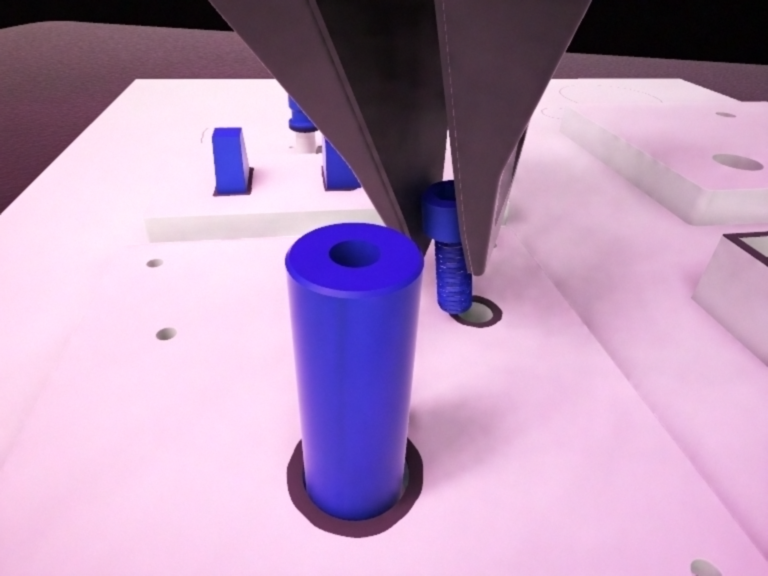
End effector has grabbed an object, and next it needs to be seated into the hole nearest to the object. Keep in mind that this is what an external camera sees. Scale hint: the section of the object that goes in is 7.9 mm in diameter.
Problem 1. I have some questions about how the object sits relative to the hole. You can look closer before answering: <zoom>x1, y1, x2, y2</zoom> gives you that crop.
<zoom>330, 140, 530, 340</zoom>
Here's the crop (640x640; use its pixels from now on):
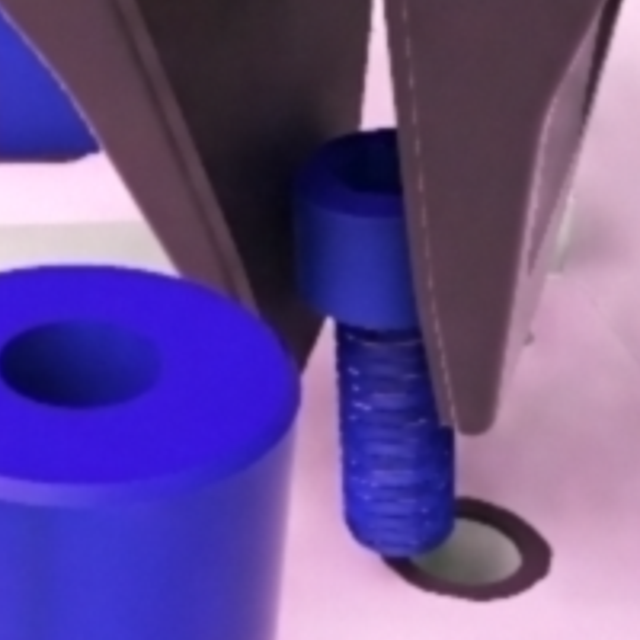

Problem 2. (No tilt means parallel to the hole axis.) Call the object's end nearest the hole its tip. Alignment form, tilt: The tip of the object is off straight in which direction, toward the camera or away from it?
The tip is off straight by 4° away from the camera.

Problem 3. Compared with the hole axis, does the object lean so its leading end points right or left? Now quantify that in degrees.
Right, 7°

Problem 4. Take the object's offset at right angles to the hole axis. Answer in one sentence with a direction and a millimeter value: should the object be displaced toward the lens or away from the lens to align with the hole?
It should be displaced 1.4 mm away from the lens.

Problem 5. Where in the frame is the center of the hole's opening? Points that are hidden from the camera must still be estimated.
(462, 546)

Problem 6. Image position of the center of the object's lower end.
(399, 521)

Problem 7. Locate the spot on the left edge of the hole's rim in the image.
(402, 536)

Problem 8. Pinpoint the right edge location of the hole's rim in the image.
(523, 556)

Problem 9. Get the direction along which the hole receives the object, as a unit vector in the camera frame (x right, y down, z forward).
[-0.04, 0.81, 0.58]

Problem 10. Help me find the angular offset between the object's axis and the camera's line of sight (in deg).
51°

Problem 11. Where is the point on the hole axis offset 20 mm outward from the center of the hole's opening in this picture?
(506, 305)

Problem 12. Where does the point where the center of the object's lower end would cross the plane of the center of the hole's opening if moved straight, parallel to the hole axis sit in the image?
(395, 546)

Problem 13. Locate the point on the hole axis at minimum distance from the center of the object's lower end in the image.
(466, 520)

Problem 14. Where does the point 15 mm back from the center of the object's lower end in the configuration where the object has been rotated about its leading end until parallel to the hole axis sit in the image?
(426, 340)
